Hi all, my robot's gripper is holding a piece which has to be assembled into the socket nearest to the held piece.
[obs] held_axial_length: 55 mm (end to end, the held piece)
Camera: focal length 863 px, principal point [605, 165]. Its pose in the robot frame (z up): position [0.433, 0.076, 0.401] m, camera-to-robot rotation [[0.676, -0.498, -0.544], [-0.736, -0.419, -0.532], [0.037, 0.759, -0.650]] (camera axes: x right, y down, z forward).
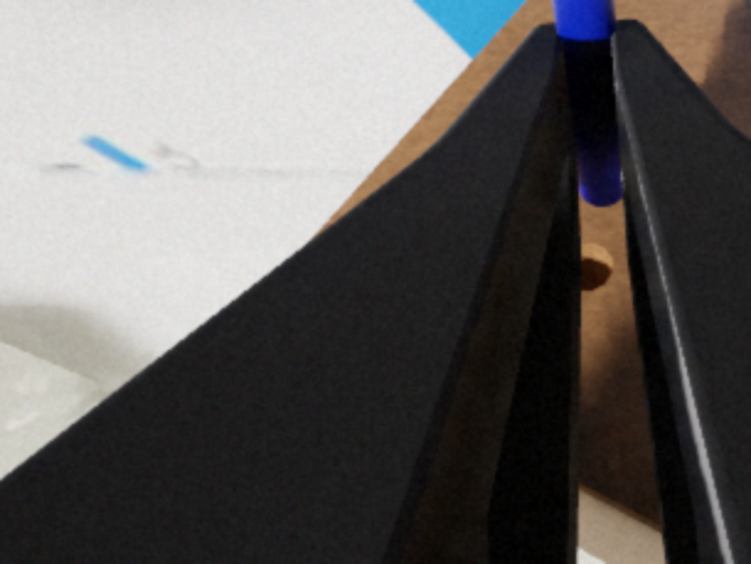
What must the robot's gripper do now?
Tilt the piece's back end 3° away from the camera, pivoting on its leading end. Move the piece 4.1 mm left and 1.5 mm toward the camera. Then push it straight in.
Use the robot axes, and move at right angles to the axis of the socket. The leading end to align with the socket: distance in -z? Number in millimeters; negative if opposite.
-1.9
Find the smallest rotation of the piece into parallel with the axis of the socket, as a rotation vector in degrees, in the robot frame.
[-2, 2, 1]
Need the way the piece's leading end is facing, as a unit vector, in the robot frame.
[-0.69, -0.72, -0.05]
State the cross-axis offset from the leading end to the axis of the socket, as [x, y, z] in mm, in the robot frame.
[-2.9, 2.6, 1.9]
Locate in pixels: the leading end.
[603, 187]
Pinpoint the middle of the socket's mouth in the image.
[584, 266]
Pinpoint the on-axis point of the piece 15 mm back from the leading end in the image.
[594, 107]
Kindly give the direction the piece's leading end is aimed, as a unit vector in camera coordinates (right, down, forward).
[0.06, 0.61, 0.79]
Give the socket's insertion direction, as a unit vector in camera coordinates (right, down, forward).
[0.08, 0.65, 0.76]
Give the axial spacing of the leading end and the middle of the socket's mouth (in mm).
14.4
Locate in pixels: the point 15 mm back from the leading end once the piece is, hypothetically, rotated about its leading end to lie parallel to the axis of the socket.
[591, 102]
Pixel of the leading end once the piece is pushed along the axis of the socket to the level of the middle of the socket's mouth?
[612, 253]
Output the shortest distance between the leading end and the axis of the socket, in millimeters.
4.3
